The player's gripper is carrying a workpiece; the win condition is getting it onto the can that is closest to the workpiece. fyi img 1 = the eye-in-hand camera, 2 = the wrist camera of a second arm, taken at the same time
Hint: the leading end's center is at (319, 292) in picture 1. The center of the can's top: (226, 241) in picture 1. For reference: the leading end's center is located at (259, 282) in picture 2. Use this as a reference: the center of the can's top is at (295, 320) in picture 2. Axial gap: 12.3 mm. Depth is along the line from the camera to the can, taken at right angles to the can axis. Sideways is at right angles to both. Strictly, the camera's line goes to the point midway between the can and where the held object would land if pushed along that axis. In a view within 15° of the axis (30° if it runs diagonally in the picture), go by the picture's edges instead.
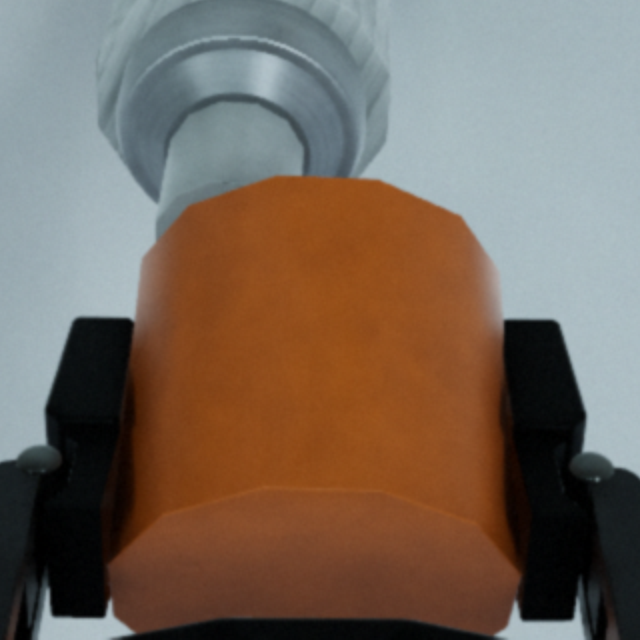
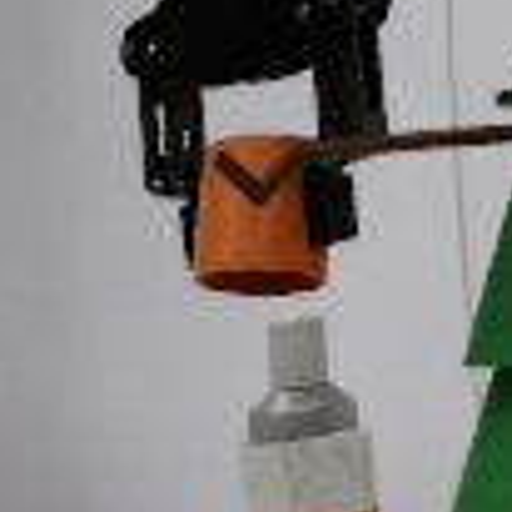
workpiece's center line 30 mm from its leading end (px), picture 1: (315, 513)
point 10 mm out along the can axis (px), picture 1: (220, 290)
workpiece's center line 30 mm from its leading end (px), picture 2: (268, 184)
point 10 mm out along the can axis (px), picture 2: (293, 286)
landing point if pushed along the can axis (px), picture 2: (262, 324)
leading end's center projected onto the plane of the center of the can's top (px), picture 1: (322, 232)
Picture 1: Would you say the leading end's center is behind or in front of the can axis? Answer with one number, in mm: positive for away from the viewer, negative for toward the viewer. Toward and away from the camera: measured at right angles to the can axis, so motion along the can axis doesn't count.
-2.6
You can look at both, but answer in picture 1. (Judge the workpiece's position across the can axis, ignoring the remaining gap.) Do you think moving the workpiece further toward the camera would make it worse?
Yes
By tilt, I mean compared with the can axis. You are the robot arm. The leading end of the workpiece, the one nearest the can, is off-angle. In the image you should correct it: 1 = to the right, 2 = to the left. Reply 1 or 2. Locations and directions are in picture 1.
1
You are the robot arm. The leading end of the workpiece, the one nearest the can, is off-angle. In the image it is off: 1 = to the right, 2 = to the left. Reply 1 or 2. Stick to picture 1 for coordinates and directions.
2
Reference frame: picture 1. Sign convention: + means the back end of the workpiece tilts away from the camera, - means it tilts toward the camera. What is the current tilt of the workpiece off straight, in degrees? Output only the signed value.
+14
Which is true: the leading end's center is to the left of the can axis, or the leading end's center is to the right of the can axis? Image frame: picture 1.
right
